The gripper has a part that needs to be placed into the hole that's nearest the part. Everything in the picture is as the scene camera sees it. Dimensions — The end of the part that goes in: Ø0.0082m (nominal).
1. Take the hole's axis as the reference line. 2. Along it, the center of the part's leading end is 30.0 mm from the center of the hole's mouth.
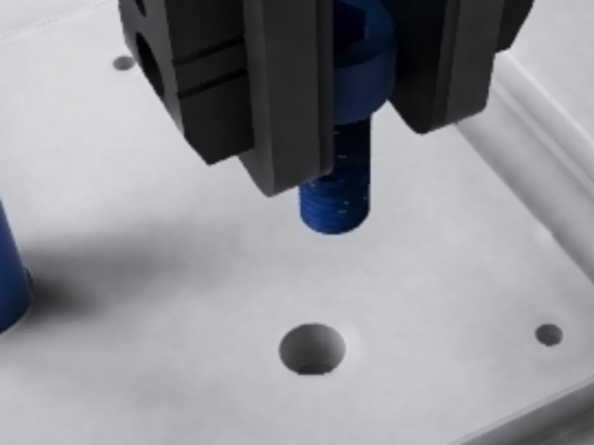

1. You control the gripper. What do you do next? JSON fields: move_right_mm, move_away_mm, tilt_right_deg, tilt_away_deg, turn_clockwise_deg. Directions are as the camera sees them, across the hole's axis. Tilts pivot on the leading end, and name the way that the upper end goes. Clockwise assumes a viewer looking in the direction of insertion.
{"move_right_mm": -4.1, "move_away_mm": 3.5, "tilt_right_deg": -2, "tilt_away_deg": 4, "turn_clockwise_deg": 0}
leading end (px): x=334, y=208
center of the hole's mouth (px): x=312, y=348
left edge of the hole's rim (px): x=279, y=351
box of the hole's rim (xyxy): [280, 323, 345, 374]
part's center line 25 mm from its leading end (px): x=332, y=47
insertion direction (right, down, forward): [0.03, 0.64, 0.77]
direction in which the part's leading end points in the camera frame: [-0.01, 0.59, 0.81]
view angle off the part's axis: 41 degrees
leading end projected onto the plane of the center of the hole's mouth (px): x=344, y=366
